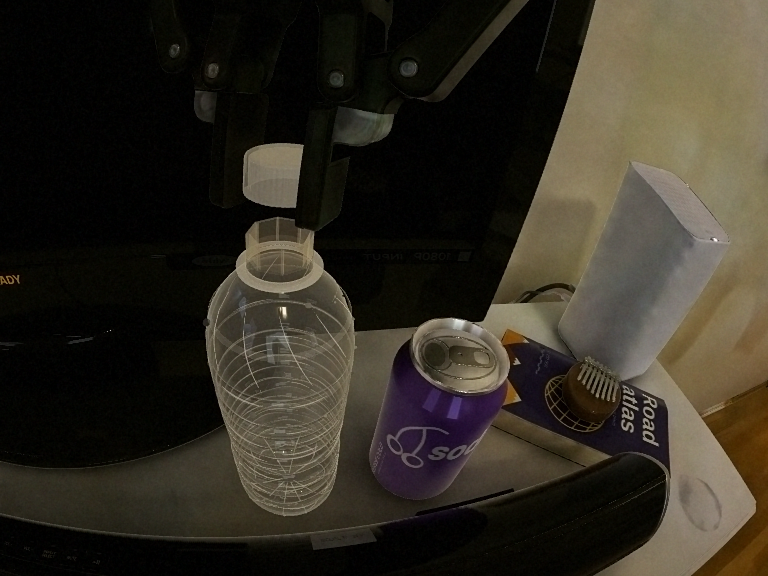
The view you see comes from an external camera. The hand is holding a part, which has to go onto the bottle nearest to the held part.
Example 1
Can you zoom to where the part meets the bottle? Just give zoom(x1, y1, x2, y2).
zoom(200, 130, 360, 290)
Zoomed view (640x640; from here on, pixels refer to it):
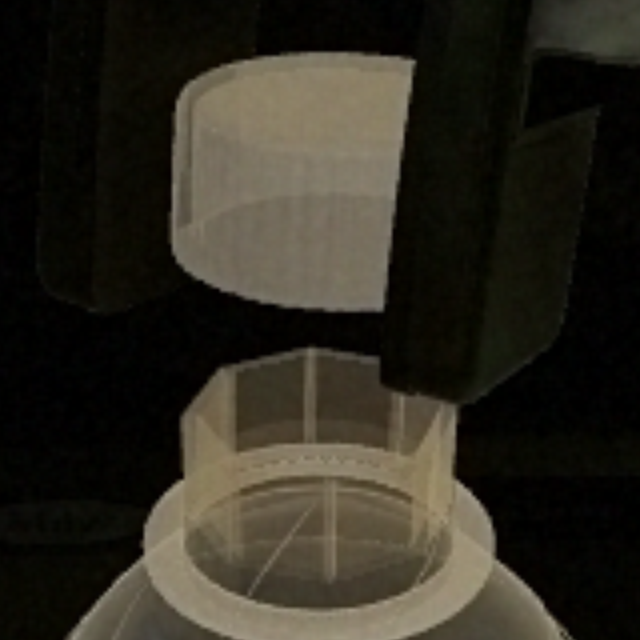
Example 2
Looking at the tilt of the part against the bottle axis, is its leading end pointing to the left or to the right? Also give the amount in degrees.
1 degree left
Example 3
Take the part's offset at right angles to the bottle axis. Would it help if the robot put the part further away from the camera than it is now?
No
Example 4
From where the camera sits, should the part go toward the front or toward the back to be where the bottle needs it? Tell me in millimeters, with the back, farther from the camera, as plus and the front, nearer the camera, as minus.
-6.5 mm
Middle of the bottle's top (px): (319, 410)
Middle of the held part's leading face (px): (340, 243)
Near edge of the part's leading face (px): (338, 312)
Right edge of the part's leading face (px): (508, 250)
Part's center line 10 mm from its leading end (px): (347, 133)
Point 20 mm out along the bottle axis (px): (327, 193)
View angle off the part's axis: 69 degrees
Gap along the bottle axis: 12.8 mm
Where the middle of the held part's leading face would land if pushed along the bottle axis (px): (335, 374)
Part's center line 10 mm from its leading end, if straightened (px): (345, 134)
